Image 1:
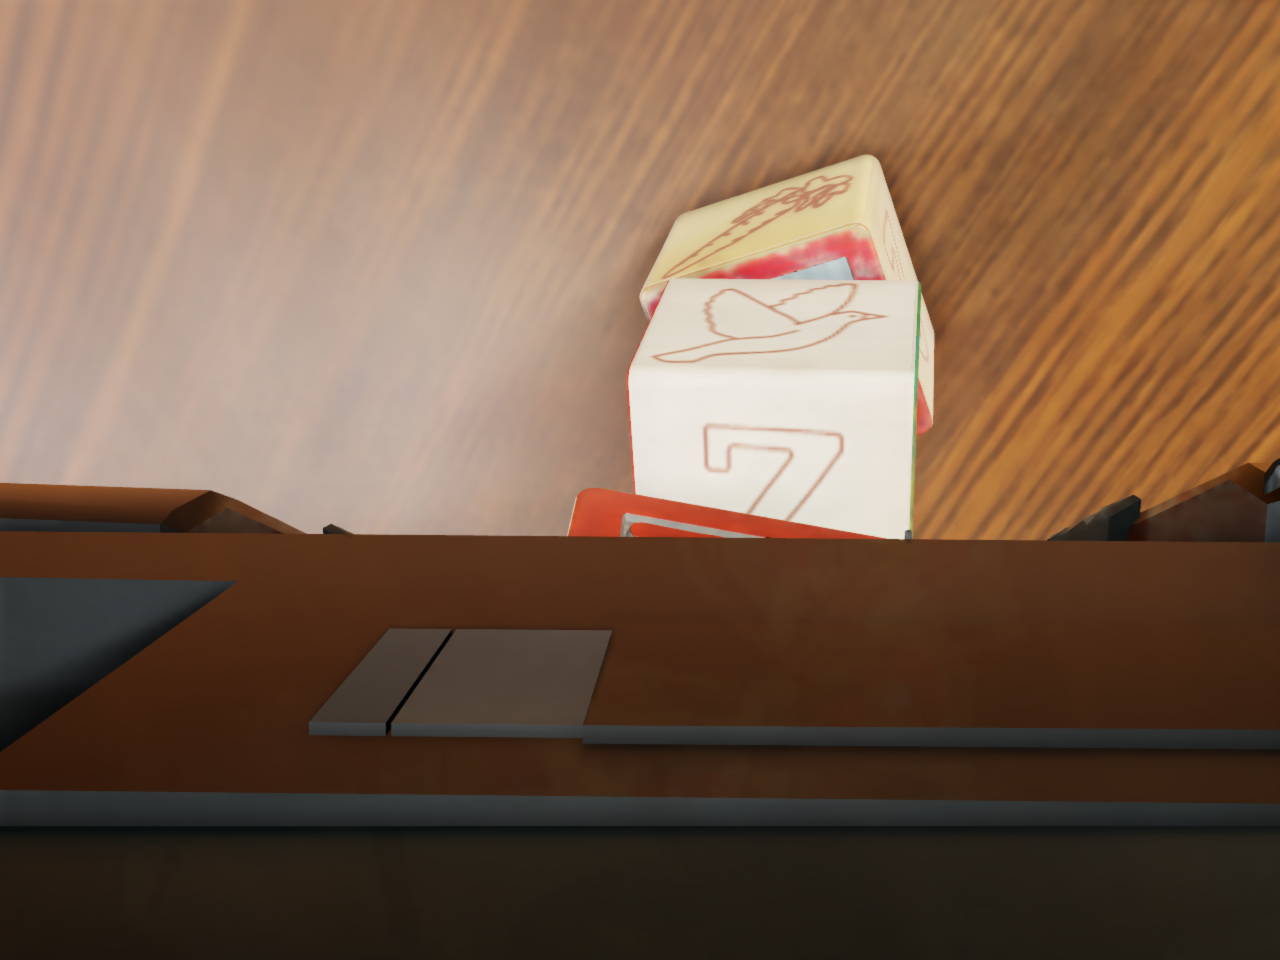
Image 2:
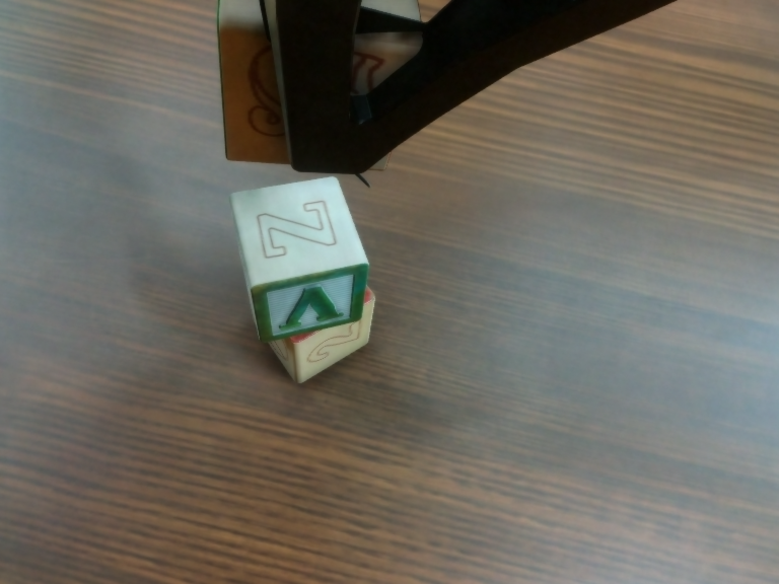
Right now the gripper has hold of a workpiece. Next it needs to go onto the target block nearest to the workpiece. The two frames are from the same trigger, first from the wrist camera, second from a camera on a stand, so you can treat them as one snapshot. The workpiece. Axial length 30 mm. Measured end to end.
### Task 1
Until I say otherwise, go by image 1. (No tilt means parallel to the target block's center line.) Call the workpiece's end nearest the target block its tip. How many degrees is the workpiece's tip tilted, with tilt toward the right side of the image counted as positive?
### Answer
-6°
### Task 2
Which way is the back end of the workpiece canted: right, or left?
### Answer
It's canted right.
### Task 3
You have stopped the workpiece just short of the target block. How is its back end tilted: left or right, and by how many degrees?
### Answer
Right, 6°
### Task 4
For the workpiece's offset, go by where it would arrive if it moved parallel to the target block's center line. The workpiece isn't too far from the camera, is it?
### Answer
No, it isn't.
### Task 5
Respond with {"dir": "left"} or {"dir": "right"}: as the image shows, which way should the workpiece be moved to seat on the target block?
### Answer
{"dir": "right"}
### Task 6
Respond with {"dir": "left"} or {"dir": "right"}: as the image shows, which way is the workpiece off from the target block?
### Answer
{"dir": "left"}
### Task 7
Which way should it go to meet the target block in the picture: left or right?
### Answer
Right
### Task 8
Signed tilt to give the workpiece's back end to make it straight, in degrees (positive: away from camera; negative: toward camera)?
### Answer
+5°
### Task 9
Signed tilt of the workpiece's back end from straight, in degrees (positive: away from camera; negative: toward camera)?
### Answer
-5°
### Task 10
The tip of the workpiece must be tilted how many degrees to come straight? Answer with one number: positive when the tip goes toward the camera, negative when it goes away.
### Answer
+5°
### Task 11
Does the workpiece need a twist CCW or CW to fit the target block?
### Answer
It needs a 12° twist CCW.
